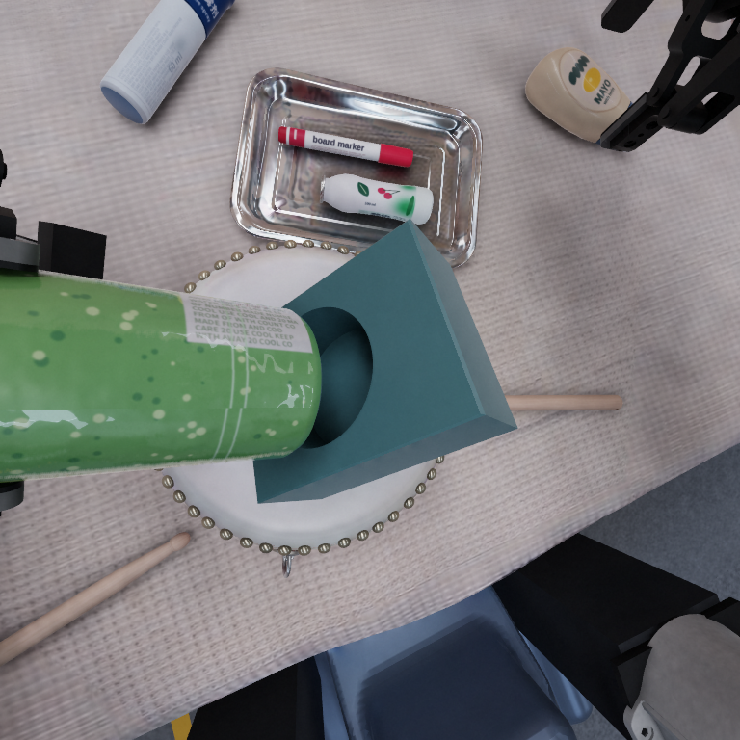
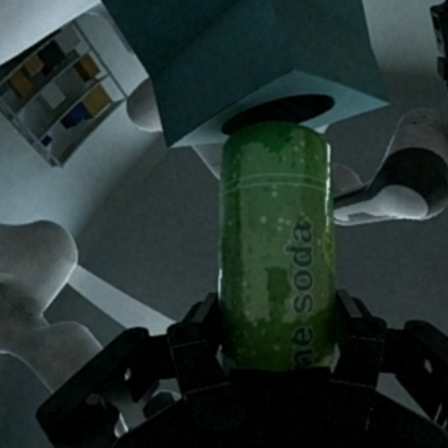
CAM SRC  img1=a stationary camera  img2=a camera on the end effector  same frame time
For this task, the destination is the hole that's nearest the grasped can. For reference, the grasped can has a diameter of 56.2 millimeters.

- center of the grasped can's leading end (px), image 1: (293, 383)
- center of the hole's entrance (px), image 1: (312, 375)
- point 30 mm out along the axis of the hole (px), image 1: (256, 357)
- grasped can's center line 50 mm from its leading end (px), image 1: (146, 378)
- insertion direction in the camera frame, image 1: [0.55, 0.22, 0.80]
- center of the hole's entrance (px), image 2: (278, 116)
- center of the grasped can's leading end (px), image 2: (275, 142)
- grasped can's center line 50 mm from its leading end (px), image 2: (276, 235)
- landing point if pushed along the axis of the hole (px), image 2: (269, 121)
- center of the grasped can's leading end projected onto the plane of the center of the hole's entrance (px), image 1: (314, 388)

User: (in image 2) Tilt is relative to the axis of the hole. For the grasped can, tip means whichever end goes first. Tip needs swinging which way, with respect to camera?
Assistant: Toward the camera.

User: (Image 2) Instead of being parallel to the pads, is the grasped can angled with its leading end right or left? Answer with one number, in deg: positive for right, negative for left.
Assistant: +1

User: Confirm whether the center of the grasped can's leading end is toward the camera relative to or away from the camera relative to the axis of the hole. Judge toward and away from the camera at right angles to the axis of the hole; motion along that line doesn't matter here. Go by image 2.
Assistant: away

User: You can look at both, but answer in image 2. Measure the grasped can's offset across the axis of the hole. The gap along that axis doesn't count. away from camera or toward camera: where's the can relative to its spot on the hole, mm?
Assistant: away from camera, 3 mm

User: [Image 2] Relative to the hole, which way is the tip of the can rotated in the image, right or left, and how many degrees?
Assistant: Right, 13 degrees

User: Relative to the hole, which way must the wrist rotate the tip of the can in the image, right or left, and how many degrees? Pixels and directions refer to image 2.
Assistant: Left, 13 degrees

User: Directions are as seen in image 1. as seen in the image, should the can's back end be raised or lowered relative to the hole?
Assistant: it should be raised.

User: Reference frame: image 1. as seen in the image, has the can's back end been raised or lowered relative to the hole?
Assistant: it's been lowered.
